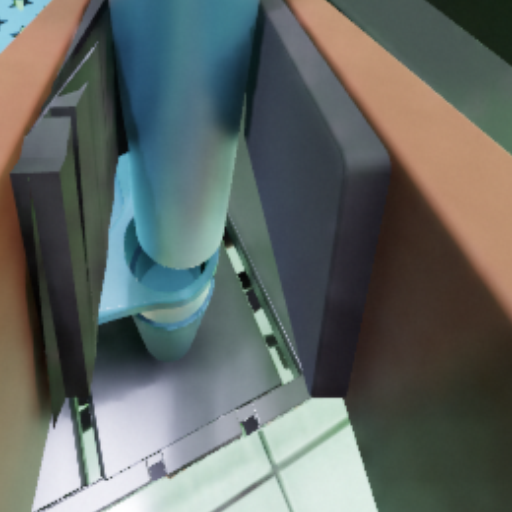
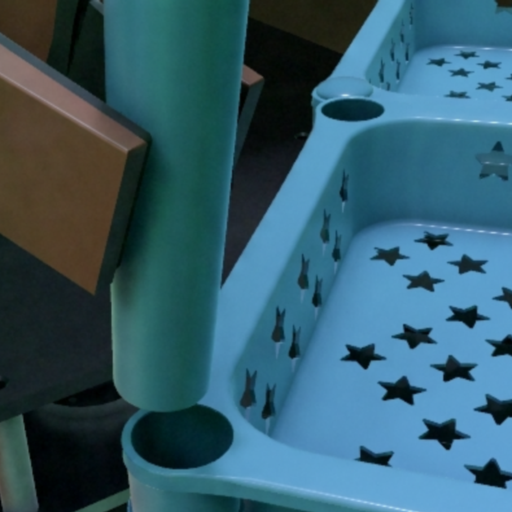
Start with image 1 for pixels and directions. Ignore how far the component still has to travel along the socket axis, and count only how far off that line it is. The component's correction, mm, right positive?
-2.6 mm
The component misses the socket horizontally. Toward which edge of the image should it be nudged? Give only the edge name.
left
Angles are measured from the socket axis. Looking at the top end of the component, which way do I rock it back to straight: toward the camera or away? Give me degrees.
Toward the camera, 6°
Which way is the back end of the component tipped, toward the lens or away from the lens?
Away from the lens
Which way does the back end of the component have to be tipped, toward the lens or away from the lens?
Toward the lens
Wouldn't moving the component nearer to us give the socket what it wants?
No
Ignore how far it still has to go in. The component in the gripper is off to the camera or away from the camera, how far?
To the camera, 1.9 mm.
